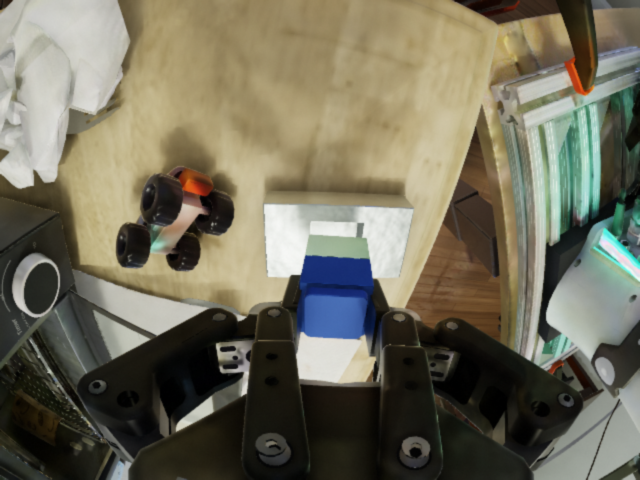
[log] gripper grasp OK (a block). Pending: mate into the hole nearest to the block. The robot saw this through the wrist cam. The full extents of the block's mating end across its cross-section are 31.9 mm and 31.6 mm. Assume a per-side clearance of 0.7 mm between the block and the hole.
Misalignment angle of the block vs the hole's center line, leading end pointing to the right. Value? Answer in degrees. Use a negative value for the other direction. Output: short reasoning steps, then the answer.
Leading end at (336, 260)
30 mm back along its center line: (336, 295)
If it were straight, that would be at (342, 294)
The difference has a component of 6.3 px to the left
At about 2.1 px/mm, that's 6.3 / 2.1 = 3.0 mm
Its back end leans asin(3.0 / 30) = 6° that way, so its leading end points to the right
Final answer: 6
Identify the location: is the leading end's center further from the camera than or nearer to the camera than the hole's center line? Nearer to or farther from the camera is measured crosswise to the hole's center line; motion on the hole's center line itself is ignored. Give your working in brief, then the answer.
Leading end at (336, 260), hole at (335, 245)
Gap along the axis ≈ 21.6 mm
Pushed straight in, it lands at (332, 241)
Its miss has a component of 4.5 px nearer to the camera
Scale that way ≈ 1.37 px/mm
Offset = 4.5 / 1.37 = 3.3 mm
Final answer: nearer
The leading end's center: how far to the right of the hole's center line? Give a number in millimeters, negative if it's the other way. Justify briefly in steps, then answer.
Leading end at (336, 260), hole at (335, 245)
Gap along the axis ≈ 21.6 mm
Pushed straight in, it lands at (332, 241)
Its miss has a component of 2.1 px to the left
Scale that way ≈ 1.58 px/mm
Offset = 2.1 / 1.58 = 1.3 mm
Final answer: -1.3
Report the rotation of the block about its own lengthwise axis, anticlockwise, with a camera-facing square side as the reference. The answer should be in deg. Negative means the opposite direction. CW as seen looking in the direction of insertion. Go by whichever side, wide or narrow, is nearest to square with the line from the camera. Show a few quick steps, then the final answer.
Across its leading end, its midline runs from (308, 258) to (363, 261)
Square to the camera, that would run from (308, 260) to (364, 260)
So it's rolled about 3° clockwise
Final answer: -3
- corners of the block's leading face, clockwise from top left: (308, 234), (367, 237), (360, 283), (308, 280)
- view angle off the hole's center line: 31°
